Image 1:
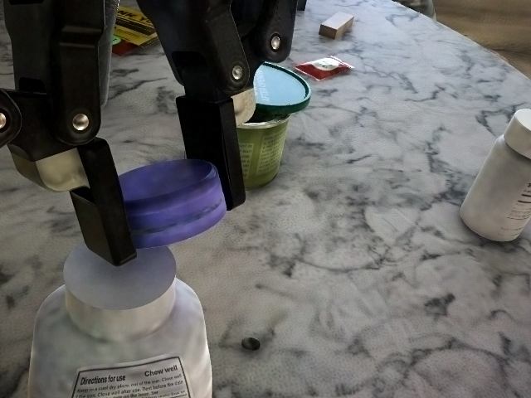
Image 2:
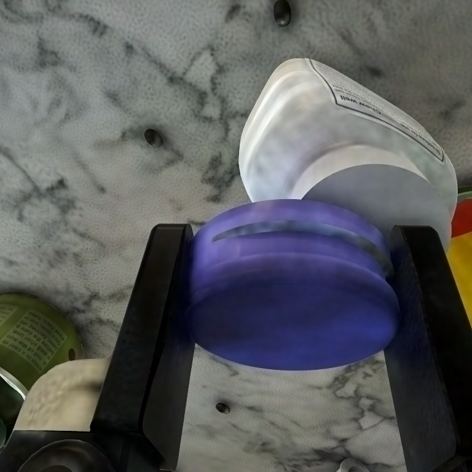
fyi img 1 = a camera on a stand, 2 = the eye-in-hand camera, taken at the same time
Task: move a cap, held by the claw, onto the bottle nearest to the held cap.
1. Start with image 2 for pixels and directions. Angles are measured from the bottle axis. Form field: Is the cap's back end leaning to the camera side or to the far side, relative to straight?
The back end leans 26° to the far side.
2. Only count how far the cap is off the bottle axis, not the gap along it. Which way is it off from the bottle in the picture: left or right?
Left
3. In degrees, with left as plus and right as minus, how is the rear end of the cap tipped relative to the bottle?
+3°
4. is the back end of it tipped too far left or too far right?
left
